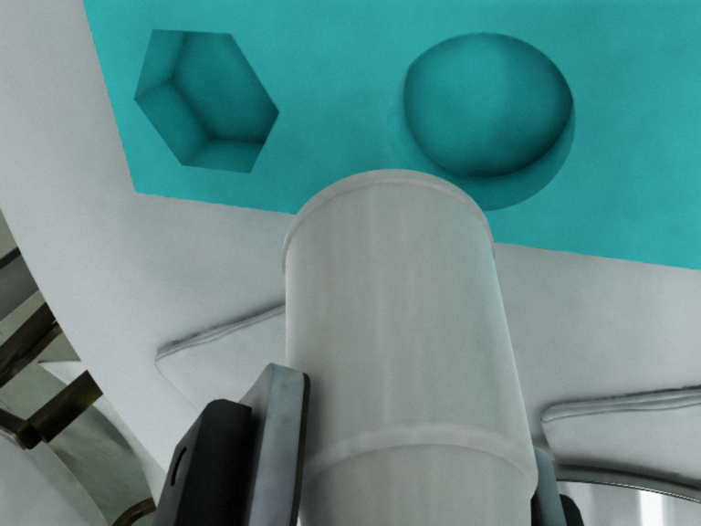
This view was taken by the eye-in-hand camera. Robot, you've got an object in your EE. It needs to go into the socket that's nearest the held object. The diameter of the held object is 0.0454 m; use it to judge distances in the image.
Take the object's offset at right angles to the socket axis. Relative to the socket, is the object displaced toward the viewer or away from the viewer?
Away from the viewer
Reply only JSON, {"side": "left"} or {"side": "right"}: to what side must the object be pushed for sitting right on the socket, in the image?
{"side": "right"}
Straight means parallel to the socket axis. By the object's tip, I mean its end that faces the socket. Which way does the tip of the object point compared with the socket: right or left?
Left
